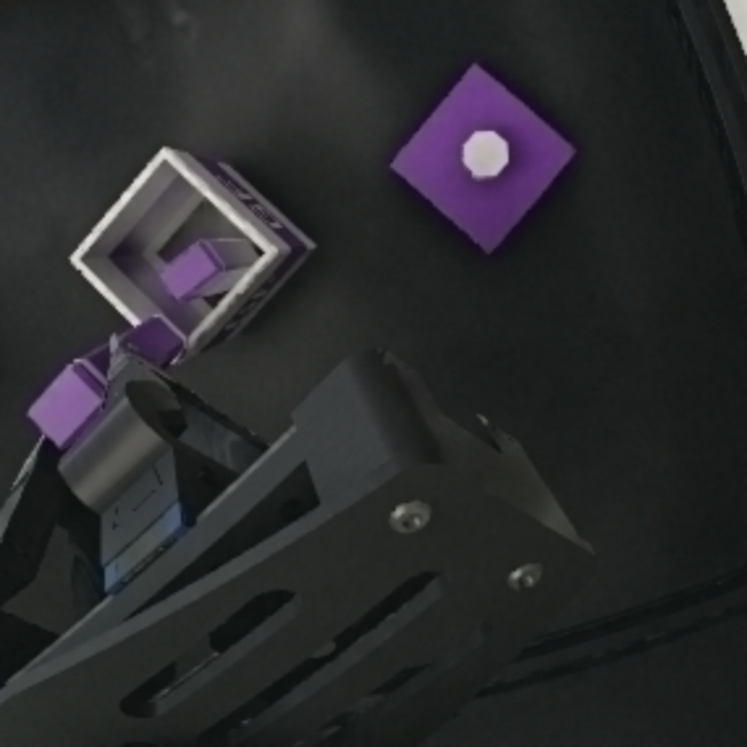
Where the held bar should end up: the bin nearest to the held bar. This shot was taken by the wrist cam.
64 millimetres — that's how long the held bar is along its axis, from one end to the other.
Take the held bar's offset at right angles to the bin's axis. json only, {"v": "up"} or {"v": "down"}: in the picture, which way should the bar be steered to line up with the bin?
{"v": "up"}

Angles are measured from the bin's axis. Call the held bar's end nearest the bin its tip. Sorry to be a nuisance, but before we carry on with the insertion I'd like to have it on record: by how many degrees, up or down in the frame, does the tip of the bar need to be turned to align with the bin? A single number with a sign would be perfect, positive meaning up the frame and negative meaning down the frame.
-6°

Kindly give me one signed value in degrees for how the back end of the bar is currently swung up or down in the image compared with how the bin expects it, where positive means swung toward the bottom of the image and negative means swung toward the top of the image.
+6°
